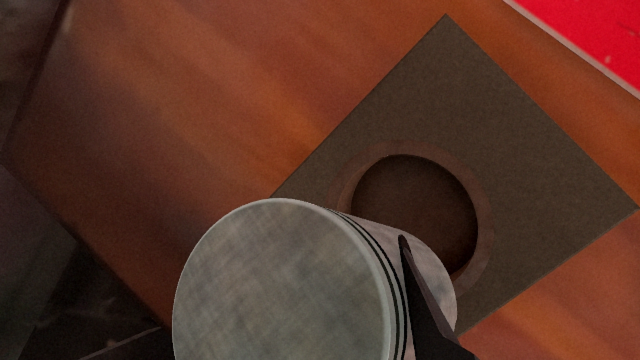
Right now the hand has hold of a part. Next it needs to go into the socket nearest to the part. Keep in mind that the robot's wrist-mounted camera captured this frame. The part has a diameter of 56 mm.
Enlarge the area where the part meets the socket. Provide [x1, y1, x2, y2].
[200, 30, 530, 360]
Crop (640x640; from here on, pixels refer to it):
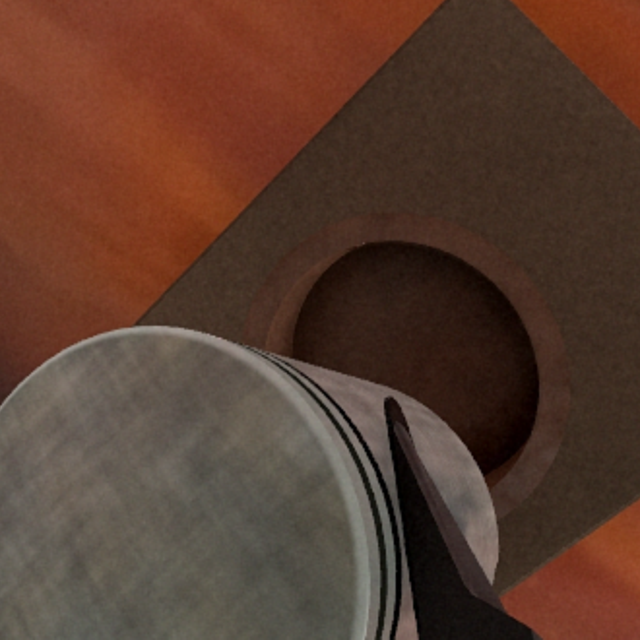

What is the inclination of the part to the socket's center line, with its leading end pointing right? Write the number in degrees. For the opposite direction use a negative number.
3

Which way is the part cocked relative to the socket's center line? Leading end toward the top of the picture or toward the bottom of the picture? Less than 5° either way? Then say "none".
Down

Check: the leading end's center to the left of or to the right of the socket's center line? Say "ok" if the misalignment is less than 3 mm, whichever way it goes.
ok

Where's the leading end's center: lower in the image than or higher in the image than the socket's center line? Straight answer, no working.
Lower

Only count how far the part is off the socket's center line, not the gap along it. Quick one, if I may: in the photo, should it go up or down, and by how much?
Up, 21.6 mm
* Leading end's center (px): (337, 537)
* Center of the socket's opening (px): (393, 380)
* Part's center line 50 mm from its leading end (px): (208, 556)
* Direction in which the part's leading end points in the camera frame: [0.43, 0.17, 0.89]
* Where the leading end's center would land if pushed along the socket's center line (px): (384, 482)
